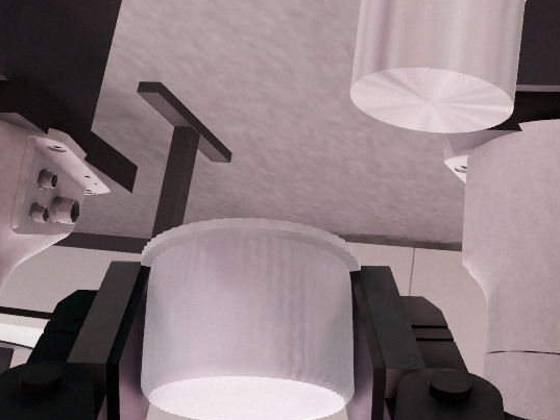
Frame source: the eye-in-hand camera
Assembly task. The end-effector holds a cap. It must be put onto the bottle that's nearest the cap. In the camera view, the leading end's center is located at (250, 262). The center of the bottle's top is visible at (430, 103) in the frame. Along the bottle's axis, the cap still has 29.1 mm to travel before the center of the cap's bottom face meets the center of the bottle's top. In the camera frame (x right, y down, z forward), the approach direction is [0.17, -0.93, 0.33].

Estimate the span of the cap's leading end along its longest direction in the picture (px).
218
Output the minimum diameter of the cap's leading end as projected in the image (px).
81
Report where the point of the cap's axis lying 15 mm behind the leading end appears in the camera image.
(248, 355)
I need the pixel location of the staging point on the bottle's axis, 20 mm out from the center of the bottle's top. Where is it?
(416, 222)
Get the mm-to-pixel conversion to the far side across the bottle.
2.4
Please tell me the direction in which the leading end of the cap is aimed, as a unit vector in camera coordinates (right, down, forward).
[0.03, -0.87, 0.50]
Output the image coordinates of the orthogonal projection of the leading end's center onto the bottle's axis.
(410, 280)
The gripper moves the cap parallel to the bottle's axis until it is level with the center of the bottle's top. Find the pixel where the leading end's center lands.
(279, 94)
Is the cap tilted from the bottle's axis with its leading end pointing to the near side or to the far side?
Far side
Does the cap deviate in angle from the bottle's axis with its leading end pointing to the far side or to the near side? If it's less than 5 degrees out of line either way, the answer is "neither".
Far side
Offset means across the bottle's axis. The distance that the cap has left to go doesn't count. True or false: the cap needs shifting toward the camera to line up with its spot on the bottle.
True
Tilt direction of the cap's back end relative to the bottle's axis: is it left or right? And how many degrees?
8 degrees right
